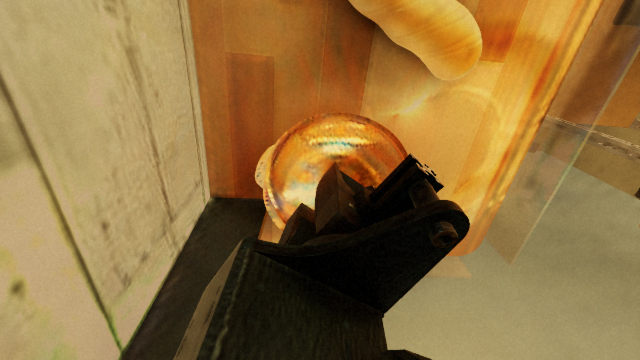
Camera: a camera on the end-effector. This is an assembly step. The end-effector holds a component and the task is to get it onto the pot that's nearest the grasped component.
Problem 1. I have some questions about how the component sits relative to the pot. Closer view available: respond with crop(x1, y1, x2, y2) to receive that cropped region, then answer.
crop(210, 0, 520, 310)
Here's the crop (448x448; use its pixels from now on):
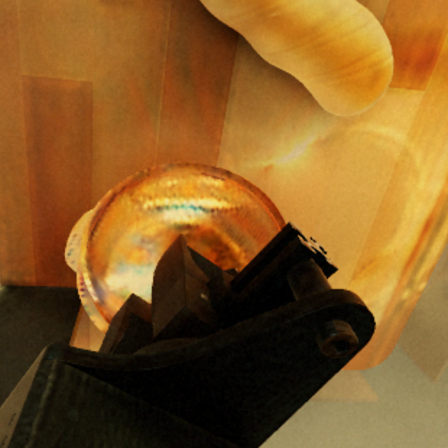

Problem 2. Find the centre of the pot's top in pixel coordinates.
(177, 281)

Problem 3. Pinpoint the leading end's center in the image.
(184, 266)

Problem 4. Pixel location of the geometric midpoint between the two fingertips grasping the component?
(170, 287)

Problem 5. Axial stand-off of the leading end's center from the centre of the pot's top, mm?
13.4 mm

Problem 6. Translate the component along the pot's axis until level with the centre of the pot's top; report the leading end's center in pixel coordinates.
(180, 250)

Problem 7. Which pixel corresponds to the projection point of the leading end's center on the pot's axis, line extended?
(181, 298)

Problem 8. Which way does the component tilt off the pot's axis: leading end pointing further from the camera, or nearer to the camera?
further

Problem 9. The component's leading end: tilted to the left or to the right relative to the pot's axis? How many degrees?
8° right

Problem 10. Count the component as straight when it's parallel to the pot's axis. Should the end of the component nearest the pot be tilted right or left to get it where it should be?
left

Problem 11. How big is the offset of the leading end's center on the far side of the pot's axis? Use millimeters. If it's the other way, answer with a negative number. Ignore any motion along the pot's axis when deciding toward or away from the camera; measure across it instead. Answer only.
-15.1
